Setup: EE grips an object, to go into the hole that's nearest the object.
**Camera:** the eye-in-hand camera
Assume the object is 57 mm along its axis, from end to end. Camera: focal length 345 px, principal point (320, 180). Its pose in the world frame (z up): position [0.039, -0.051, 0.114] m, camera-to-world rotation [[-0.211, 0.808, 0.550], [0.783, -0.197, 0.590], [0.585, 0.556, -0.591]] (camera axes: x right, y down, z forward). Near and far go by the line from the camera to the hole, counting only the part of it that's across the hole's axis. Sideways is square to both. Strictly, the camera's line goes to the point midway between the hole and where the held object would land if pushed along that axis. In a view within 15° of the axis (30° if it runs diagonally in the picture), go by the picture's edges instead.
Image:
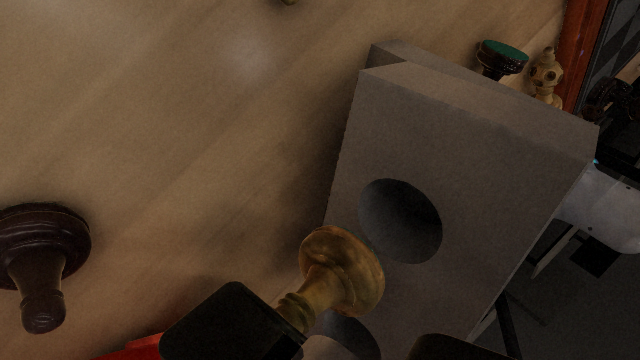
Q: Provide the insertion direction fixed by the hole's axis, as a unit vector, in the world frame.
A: [0.00, 0.97, -0.24]
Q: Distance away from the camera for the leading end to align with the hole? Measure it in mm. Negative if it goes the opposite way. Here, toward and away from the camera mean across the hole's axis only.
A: -12.4
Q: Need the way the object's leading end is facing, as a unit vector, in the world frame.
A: [-0.06, 0.97, -0.25]
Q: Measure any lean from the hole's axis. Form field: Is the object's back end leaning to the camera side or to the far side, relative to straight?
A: The back end leans 2.8° to the far side.
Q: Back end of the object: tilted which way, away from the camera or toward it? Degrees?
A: Away from the camera, 2.8°
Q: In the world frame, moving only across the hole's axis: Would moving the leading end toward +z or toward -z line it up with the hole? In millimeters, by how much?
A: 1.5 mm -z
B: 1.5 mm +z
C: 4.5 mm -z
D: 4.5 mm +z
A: D
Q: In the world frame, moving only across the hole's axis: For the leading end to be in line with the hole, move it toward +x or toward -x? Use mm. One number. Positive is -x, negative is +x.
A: +11.5
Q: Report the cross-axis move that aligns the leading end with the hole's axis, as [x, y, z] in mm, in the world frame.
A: [-11.5, 1.1, 4.5]
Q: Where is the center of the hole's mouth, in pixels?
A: (396, 222)
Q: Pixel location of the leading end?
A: (347, 263)
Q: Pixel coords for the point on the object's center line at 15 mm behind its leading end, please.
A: (321, 288)
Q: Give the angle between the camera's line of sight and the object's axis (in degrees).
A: 51.1
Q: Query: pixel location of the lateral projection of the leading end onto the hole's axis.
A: (367, 248)
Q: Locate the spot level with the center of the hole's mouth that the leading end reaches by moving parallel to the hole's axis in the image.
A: (376, 237)
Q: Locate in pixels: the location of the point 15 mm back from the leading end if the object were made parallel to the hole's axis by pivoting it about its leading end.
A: (321, 286)
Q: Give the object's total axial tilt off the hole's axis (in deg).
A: 3.2
